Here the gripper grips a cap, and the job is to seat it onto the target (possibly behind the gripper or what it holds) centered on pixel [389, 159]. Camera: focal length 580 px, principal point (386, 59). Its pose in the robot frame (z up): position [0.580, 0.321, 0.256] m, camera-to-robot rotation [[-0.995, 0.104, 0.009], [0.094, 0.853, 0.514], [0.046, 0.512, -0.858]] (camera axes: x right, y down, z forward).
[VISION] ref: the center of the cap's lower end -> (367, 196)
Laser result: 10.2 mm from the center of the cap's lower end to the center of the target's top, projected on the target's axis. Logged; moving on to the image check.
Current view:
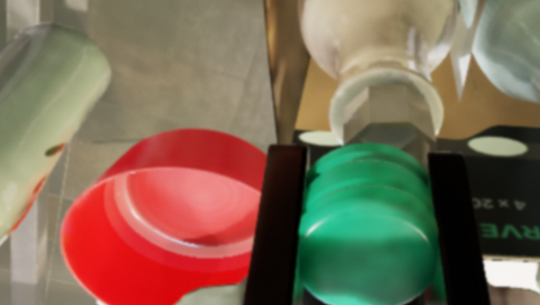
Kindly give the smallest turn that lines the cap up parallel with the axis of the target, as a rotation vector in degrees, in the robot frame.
[-3, 0, 0]
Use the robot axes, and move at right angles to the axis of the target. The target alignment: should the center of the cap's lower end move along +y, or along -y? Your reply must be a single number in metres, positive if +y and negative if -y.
0.0002
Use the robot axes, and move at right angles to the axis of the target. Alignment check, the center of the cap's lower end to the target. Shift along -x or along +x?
-x
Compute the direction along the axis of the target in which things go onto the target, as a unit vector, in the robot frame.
[0.00, 0.00, -1.00]
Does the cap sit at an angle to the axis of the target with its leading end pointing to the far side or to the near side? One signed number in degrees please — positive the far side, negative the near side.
3
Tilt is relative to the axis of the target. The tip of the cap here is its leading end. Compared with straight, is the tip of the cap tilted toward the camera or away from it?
The tip is tilted 3° away from the camera.
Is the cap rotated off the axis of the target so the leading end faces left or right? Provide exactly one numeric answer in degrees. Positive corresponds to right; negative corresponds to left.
0
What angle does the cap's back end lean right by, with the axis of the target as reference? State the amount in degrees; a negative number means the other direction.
0
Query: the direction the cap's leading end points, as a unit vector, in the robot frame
[0.00, 0.06, -1.00]
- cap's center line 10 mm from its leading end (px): (367, 235)
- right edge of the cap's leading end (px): (434, 193)
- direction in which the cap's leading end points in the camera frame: [-0.04, -0.46, 0.89]
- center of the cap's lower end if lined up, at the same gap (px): (392, 195)
